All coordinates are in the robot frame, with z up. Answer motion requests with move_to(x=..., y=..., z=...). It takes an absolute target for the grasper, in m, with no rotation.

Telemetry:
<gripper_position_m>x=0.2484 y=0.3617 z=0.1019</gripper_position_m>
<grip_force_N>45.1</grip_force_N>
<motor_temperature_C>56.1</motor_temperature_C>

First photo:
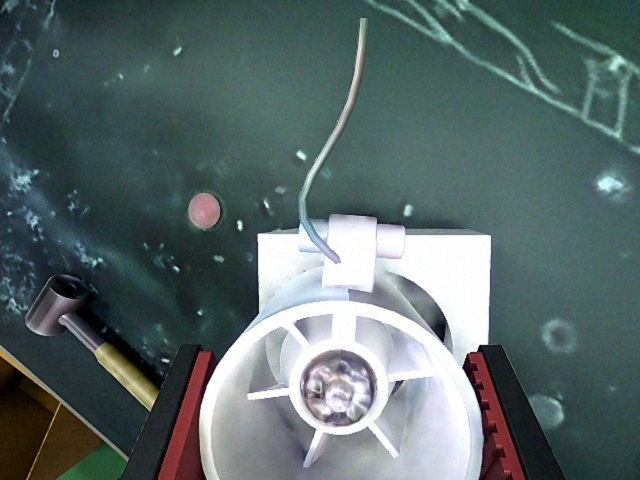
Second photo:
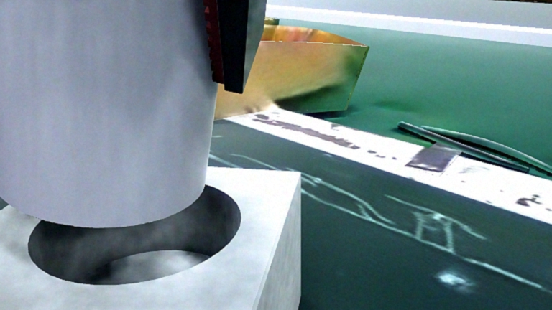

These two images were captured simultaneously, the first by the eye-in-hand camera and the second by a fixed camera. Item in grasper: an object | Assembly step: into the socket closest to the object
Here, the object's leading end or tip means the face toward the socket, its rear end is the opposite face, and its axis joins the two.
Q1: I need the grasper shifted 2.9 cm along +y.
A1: move_to(x=0.2484, y=0.3907, z=0.1019)
